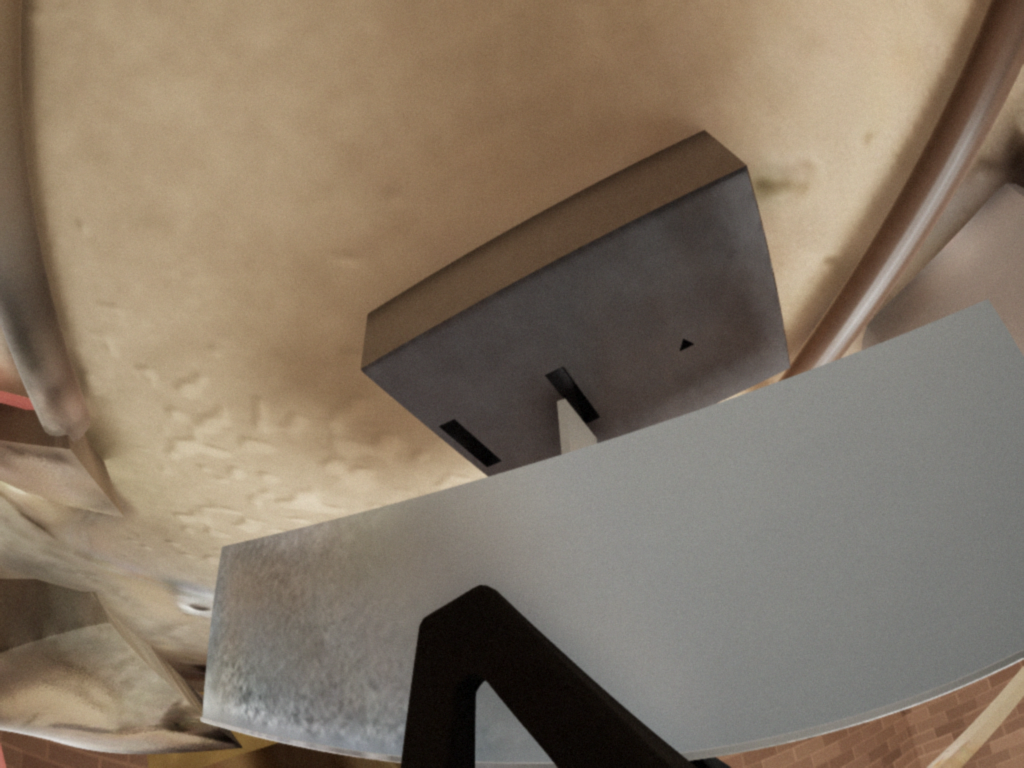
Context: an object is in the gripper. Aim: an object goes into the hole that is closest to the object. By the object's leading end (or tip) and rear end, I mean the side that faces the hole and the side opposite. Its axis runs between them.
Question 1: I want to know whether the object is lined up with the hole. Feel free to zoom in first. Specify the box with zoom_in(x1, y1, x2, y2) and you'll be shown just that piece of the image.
zoom_in(380, 288, 860, 768)
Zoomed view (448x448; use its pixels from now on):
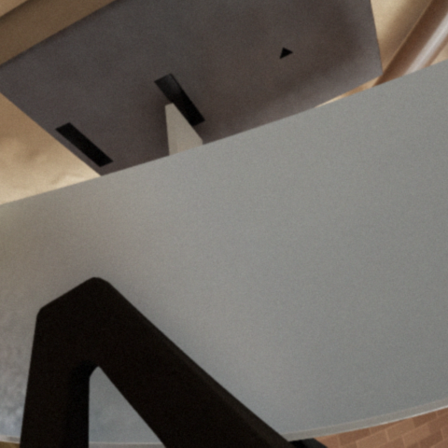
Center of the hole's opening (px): (181, 102)
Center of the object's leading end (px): (184, 123)
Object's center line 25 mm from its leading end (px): (192, 193)
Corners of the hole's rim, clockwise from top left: (153, 81), (170, 73), (205, 120), (190, 127)
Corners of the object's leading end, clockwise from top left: (165, 105), (172, 102), (201, 139), (194, 141)
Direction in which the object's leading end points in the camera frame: [-0.03, -0.78, 0.62]
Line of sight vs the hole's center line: 50°
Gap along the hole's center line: 1.7 mm
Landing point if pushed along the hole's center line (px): (183, 119)
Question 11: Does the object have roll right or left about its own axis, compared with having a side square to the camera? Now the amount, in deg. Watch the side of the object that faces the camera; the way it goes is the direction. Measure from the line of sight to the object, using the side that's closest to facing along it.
Left, 19°
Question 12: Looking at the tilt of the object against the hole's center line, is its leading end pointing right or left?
Right
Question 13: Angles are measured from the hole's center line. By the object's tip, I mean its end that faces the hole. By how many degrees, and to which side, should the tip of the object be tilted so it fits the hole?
6° to the left
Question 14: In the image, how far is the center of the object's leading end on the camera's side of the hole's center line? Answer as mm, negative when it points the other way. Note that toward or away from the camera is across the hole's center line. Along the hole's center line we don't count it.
-8.6
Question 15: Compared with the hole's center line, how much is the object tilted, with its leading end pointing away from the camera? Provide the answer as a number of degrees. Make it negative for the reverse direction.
-3
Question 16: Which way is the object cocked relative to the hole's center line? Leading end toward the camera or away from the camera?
Toward
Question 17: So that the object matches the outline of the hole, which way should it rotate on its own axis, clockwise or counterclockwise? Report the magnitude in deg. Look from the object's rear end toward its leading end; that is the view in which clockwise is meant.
0°
